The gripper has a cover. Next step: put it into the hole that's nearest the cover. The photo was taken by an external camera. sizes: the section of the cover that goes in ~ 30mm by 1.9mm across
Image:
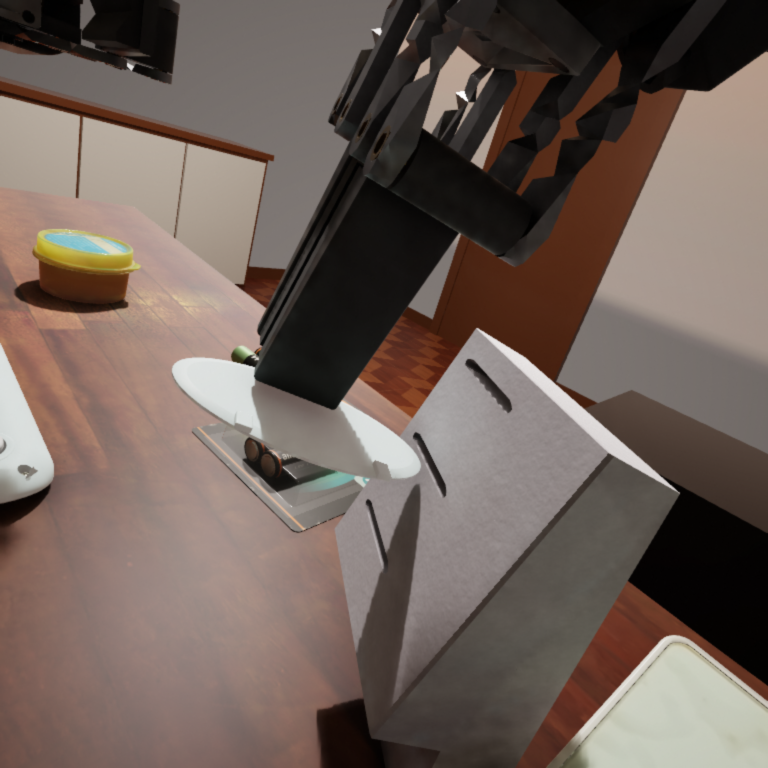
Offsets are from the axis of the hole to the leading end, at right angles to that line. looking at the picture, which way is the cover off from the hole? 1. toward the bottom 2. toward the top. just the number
1

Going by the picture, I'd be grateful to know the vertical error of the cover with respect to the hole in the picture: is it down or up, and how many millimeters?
Down, 1 mm

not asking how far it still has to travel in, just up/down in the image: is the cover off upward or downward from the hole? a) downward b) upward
a

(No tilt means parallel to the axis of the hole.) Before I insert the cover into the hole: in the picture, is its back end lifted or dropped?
Dropped

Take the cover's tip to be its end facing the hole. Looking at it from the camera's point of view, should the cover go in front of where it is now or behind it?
front

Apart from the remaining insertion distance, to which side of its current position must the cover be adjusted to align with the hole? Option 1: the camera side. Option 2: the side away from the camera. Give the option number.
1

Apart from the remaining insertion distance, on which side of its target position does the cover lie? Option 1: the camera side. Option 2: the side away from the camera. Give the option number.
2

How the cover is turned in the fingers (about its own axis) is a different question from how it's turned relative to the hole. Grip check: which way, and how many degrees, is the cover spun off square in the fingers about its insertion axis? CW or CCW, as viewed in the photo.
CCW 6°
